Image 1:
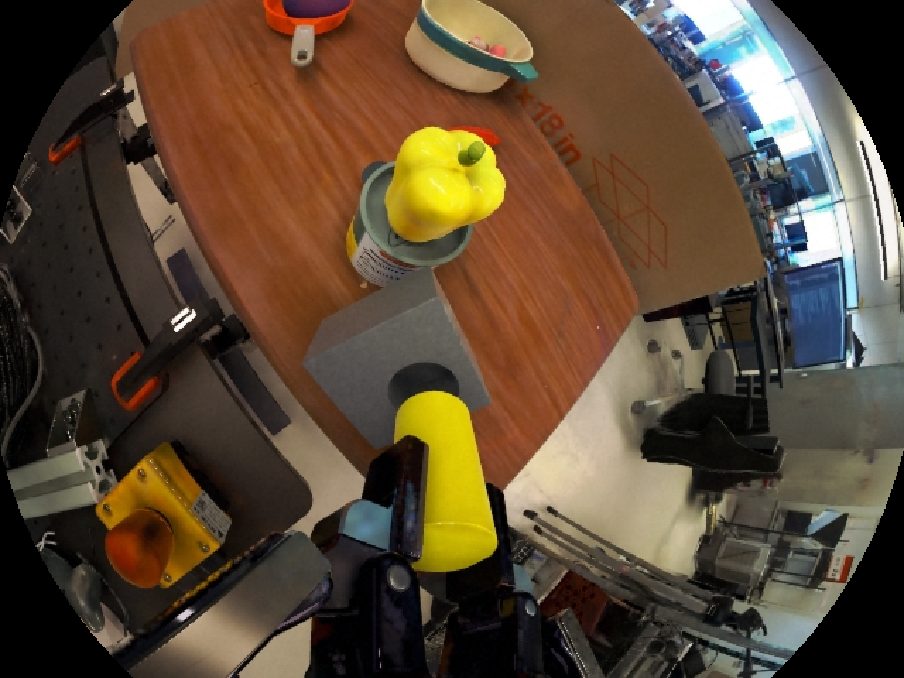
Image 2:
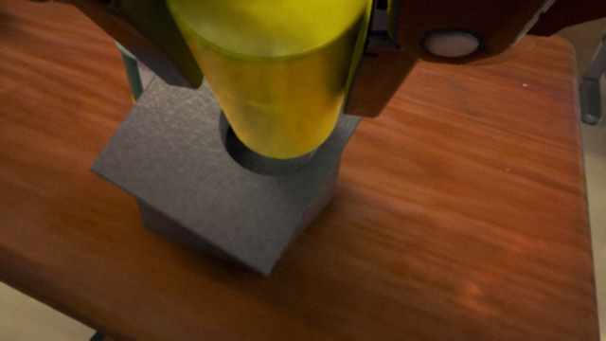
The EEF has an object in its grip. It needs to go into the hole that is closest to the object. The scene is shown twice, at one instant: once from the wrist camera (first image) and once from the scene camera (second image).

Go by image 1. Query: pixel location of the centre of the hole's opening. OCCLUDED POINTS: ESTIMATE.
(423, 392)
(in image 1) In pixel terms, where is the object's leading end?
(433, 420)
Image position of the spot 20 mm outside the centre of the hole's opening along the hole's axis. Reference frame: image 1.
(427, 423)
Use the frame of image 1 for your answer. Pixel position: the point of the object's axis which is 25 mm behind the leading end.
(436, 466)
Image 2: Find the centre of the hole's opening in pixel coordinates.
(271, 124)
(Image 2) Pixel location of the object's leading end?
(283, 104)
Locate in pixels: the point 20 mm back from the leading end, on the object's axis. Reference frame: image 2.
(280, 74)
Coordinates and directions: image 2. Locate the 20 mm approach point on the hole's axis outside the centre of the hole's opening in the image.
(274, 106)
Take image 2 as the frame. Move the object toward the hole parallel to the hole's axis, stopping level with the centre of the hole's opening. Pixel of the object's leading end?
(279, 121)
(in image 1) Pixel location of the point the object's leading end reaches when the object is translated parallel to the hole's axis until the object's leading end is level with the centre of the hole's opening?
(429, 392)
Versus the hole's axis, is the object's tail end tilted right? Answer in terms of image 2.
No
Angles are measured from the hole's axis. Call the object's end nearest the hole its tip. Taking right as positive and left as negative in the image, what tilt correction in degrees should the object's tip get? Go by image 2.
-5°
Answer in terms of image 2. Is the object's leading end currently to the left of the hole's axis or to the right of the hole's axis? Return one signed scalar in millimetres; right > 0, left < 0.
2.5
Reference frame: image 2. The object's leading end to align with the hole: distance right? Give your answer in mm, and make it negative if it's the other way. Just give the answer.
-2.5
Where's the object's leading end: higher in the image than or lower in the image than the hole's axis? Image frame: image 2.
Higher
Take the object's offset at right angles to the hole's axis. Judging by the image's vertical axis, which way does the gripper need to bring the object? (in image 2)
Down
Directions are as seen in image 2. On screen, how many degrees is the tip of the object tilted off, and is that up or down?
3°, down
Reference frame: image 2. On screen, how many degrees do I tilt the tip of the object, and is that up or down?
3°, up
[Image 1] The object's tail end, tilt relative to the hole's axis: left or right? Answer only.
Left
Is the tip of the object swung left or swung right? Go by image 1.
It's swung right.
